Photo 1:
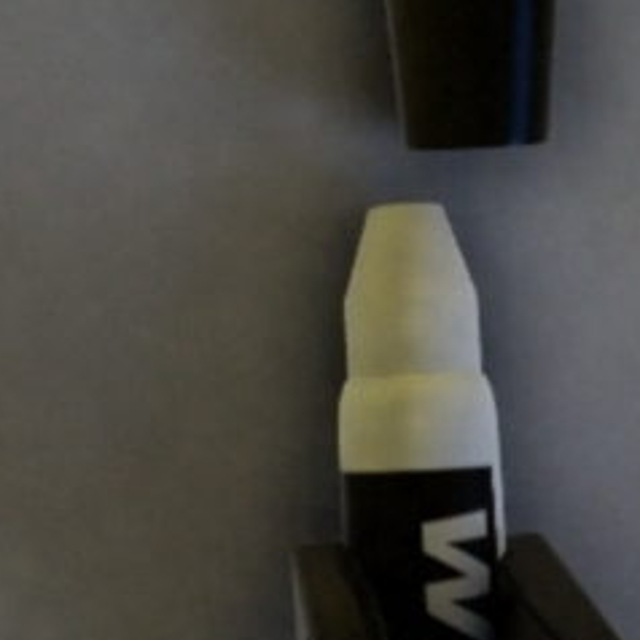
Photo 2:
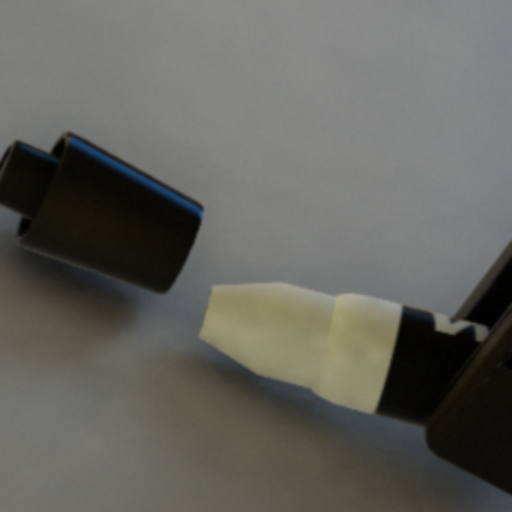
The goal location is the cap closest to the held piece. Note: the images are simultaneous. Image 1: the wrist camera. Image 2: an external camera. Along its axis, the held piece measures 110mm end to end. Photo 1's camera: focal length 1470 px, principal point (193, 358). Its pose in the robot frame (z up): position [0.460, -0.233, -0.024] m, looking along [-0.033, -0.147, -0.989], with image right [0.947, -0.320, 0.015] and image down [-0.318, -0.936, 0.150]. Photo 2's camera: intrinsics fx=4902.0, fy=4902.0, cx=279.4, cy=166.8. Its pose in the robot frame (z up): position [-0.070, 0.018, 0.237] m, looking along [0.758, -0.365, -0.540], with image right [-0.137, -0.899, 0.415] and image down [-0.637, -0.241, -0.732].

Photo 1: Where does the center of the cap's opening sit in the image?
(476, 143)
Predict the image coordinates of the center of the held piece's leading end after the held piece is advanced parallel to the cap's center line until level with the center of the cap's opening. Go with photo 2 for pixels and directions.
(165, 293)
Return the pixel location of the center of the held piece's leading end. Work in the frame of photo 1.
(405, 208)
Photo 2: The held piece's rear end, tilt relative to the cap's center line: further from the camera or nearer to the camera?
Nearer
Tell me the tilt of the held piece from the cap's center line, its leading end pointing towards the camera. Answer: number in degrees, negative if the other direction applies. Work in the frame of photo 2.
-7.8
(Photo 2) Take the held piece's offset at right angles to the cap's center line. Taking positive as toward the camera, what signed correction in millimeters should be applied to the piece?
-4.0 mm
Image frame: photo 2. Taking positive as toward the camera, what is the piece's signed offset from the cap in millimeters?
+4.0 mm
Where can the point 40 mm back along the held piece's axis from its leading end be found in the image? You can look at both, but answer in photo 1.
(424, 572)
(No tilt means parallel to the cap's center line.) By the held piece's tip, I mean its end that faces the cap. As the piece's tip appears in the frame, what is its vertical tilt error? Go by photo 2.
Tip tilted down
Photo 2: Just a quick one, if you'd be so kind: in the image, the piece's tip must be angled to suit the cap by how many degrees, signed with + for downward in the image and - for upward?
-9.4°
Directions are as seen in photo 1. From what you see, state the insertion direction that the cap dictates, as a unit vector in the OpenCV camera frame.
[-0.06, -0.98, -0.16]
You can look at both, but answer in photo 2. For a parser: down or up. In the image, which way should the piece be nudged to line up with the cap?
up
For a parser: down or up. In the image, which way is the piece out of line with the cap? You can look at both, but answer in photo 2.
down
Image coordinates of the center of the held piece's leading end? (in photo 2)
(205, 311)
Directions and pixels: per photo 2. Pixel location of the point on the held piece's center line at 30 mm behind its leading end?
(396, 362)
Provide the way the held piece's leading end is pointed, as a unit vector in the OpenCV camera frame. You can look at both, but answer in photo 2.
[-0.97, -0.26, -0.03]
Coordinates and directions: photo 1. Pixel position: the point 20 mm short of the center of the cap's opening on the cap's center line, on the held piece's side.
(481, 326)
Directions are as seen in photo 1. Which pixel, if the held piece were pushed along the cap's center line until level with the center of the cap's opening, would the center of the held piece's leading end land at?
(402, 146)
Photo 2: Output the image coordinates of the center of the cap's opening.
(180, 249)
